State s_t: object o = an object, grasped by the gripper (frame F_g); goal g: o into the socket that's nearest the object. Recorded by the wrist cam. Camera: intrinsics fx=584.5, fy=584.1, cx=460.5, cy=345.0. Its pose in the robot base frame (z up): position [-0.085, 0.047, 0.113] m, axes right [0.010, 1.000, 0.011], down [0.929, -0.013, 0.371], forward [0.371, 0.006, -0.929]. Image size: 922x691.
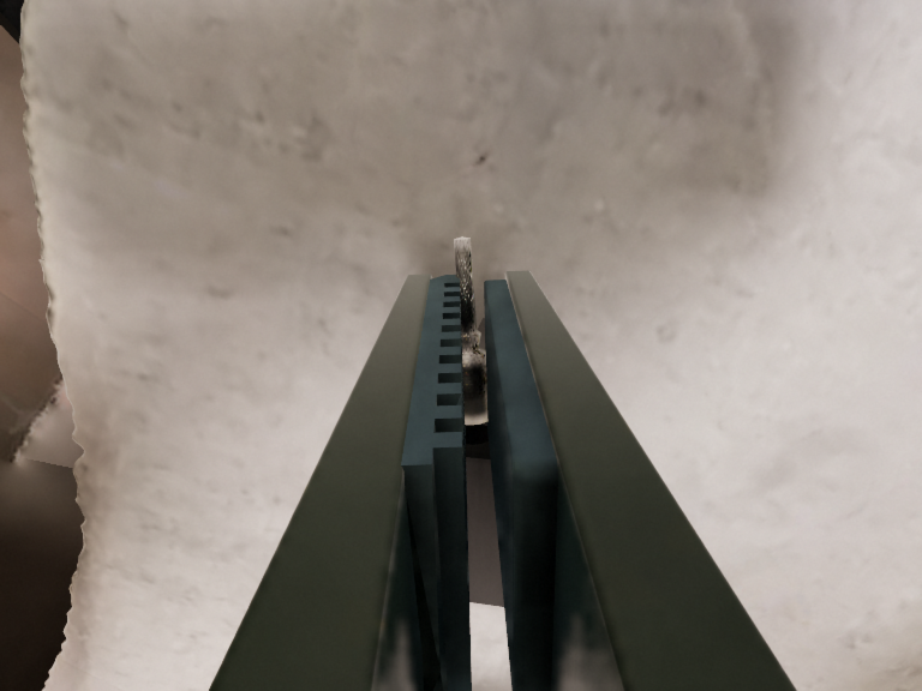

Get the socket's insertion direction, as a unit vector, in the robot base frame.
[1.00, 0.00, 0.00]

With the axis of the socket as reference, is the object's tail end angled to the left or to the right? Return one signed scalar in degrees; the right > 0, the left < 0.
-3
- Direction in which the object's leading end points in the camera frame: [0.06, 0.96, 0.28]

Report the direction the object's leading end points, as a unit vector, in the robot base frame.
[0.99, 0.05, 0.09]

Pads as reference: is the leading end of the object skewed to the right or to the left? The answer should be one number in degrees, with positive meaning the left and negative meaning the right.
-2
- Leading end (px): [473, 422]

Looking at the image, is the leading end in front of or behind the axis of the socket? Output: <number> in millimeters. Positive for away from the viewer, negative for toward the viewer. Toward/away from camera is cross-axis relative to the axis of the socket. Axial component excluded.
-3

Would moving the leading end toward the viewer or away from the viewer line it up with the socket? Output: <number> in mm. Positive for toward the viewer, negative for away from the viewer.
-3
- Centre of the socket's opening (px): [472, 433]
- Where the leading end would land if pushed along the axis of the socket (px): [473, 443]

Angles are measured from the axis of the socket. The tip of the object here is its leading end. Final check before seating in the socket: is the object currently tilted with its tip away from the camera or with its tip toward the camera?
It is tilted with its tip 5° toward the camera.

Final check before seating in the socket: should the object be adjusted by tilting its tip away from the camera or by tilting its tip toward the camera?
It should be adjusted by tilting its tip 5° away from the camera.
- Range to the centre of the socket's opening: 9.1 cm
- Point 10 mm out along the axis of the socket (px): [472, 374]
